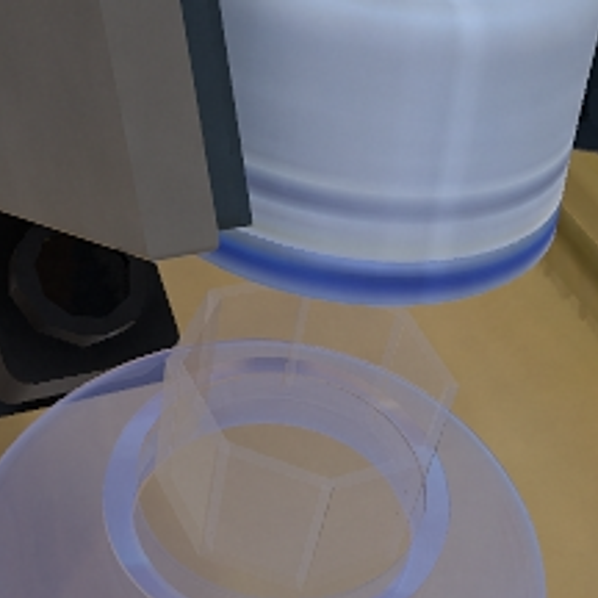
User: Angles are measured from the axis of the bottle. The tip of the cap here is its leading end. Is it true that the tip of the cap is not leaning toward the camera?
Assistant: No
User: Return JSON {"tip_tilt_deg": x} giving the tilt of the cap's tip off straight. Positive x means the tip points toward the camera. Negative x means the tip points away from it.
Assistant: {"tip_tilt_deg": 8}
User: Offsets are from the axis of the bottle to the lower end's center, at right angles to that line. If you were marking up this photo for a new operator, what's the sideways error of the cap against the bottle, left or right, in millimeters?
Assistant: Left, 1.5 mm
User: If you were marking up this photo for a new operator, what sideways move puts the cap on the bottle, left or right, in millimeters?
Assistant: Right, 1.5 mm
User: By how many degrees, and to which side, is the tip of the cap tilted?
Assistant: 6° to the right
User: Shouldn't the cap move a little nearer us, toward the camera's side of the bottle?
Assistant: No
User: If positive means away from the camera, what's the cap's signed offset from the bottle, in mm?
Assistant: -3.4 mm
